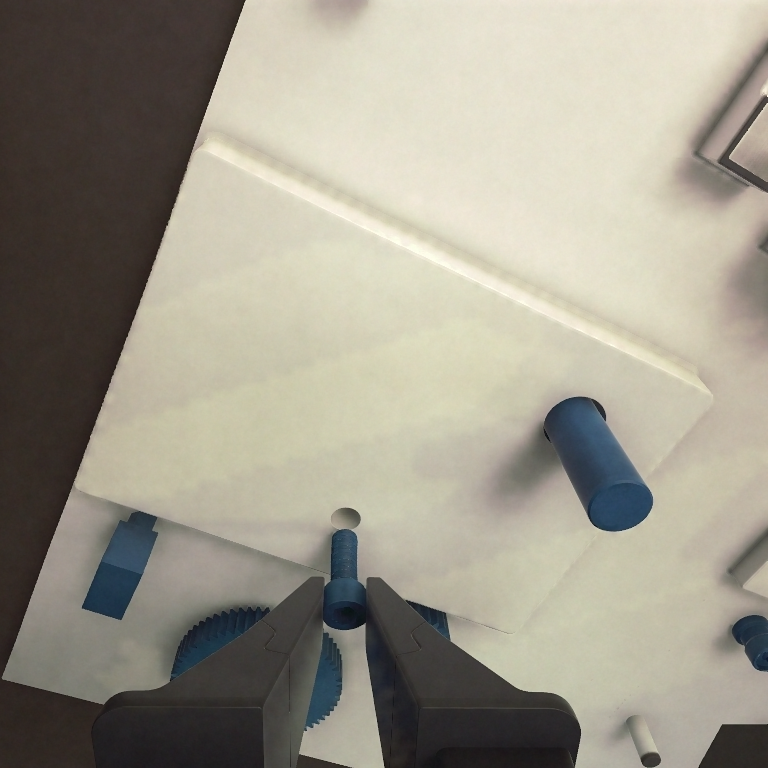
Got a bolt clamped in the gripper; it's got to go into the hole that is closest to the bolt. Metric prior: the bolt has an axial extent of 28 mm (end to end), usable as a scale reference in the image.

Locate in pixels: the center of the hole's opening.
(345, 519)
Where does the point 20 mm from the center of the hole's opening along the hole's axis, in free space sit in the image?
(345, 568)
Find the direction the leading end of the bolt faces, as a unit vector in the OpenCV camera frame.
[-0.05, -0.56, 0.83]
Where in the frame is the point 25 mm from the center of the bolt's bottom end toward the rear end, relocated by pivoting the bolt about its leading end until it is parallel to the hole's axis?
(344, 602)
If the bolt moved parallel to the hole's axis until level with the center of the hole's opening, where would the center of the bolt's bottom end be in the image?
(344, 533)
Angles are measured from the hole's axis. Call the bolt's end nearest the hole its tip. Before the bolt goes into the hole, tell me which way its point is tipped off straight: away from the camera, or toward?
Toward
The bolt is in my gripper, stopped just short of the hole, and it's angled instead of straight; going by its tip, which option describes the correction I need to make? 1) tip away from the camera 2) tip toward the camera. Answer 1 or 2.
1
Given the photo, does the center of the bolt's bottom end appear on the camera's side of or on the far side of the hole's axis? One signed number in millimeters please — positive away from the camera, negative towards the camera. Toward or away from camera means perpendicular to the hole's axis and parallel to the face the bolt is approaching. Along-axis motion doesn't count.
5.5
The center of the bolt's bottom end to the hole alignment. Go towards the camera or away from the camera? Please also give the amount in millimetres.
towards, 5.5 mm
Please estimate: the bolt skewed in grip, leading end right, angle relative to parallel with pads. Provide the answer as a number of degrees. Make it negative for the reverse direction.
-1.3
